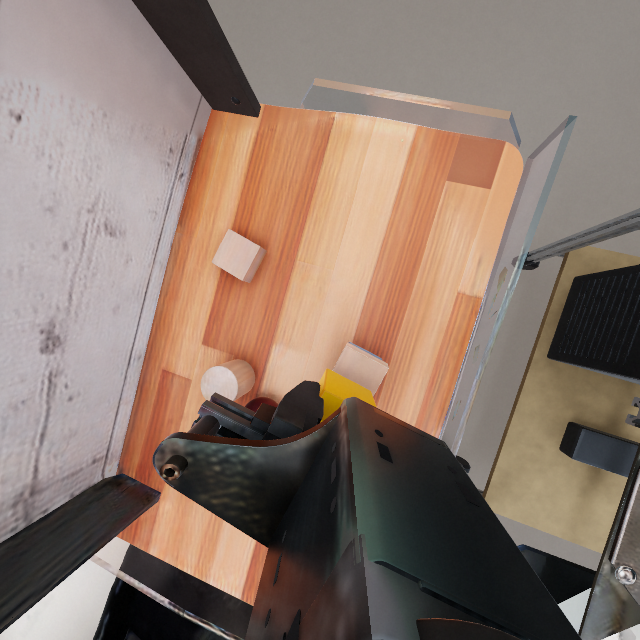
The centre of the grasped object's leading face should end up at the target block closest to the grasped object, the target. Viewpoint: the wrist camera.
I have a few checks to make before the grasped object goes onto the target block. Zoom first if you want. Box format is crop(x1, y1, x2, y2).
crop(250, 280, 450, 480)
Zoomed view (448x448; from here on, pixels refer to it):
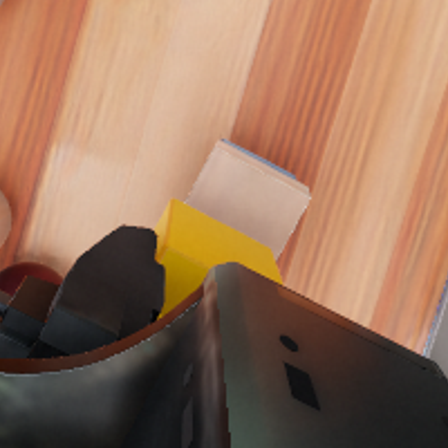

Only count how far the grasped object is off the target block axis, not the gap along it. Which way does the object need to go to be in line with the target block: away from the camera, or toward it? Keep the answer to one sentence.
It needs to go away from the camera.

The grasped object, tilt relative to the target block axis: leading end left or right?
left

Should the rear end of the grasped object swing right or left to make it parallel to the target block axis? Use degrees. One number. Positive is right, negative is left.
-8.3

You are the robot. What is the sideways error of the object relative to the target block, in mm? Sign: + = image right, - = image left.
-3.5 mm

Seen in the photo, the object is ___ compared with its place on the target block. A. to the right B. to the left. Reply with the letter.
B

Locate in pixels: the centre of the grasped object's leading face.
[194, 272]

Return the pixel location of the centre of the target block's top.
[209, 268]

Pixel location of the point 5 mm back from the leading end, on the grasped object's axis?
[194, 281]

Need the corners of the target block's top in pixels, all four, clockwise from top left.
[214, 144], [312, 197], [204, 392], [112, 335]

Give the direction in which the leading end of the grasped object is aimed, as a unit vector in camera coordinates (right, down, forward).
[0.06, -0.14, 0.99]

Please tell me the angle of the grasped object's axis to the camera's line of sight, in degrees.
25.1°

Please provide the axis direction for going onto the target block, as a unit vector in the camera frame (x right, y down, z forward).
[0.17, -0.01, 0.99]

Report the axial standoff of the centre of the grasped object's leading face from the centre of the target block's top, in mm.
15.4 mm

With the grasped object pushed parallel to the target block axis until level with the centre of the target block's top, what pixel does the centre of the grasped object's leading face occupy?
[200, 254]

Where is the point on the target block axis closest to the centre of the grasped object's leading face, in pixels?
[204, 288]
